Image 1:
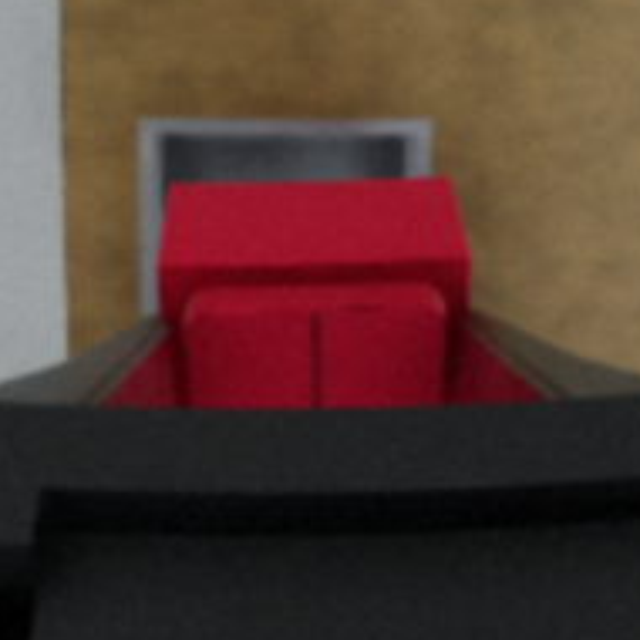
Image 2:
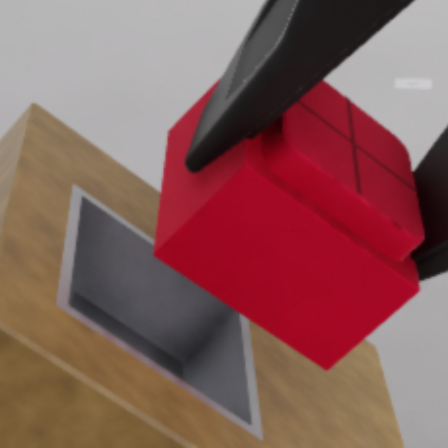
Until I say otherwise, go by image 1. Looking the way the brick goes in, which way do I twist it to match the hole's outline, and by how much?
Clockwise, 1.9°

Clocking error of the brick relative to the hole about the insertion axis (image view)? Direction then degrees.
CCW 1.9 deg

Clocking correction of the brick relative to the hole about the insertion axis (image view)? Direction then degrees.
CW 1.9 deg

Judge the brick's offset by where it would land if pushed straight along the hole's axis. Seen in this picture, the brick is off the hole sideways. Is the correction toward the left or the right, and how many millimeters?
Toward the left, 3.1 mm

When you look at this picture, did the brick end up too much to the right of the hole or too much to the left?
right

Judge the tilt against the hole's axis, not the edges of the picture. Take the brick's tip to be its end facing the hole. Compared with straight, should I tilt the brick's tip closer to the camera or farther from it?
Farther from the camera.

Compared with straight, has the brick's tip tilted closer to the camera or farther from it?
Closer to the camera.
